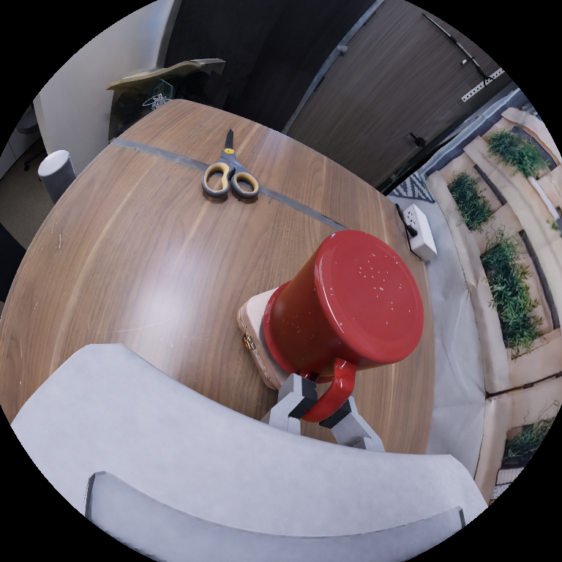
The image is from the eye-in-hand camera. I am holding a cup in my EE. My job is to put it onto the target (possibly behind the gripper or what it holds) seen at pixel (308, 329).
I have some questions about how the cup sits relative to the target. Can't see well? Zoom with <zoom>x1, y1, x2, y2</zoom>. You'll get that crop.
<zoom>170, 220, 450, 500</zoom>
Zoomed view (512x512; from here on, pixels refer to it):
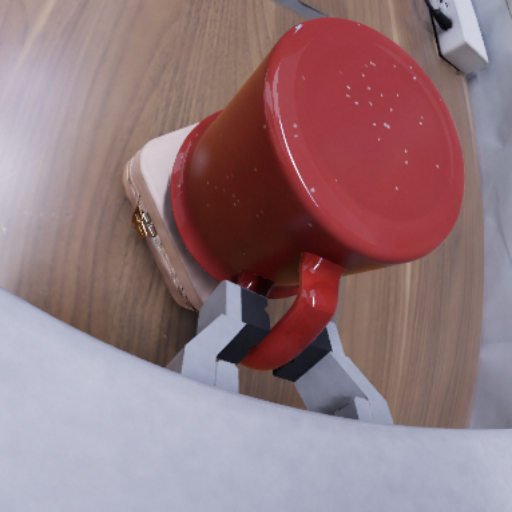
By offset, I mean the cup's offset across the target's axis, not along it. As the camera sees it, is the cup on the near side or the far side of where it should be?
the near side
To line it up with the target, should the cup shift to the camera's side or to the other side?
the other side
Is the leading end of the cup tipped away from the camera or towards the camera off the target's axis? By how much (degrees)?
Away, 4°
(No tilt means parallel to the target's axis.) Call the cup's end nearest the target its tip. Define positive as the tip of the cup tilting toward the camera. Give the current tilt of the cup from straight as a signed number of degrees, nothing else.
-4
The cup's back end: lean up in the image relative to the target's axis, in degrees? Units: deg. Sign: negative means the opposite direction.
7
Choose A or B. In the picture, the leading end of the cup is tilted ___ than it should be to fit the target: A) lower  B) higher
A
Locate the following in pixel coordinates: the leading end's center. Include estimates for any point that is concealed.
(268, 197)
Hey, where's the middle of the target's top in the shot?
(252, 199)
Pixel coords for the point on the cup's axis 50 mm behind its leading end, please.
(331, 159)
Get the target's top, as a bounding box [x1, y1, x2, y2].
[145, 102, 336, 314]
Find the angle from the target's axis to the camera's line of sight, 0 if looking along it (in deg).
33°
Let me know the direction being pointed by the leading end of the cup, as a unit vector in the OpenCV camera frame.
[-0.32, 0.45, 0.84]
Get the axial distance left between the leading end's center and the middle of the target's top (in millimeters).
26.8 mm
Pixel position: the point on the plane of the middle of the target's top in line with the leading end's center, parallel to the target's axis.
(239, 205)
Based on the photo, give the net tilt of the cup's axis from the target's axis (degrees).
8°
